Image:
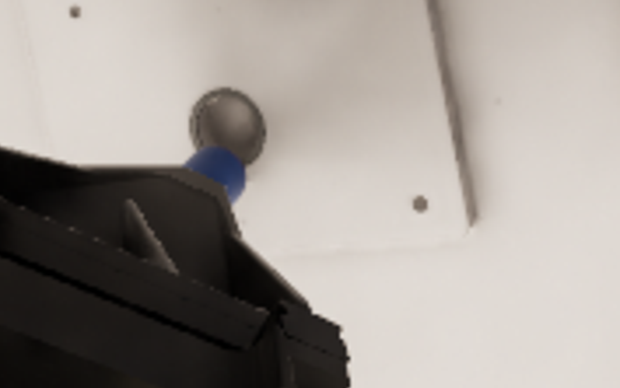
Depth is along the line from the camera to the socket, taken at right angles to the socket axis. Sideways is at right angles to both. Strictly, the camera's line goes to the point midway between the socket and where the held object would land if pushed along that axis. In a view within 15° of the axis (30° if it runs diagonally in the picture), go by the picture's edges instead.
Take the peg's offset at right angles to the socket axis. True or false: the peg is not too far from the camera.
False

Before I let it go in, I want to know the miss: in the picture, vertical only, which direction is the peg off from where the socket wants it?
Down

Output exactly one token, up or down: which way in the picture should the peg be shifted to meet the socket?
up

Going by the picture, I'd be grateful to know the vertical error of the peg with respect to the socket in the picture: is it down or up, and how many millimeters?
Down, 9 mm
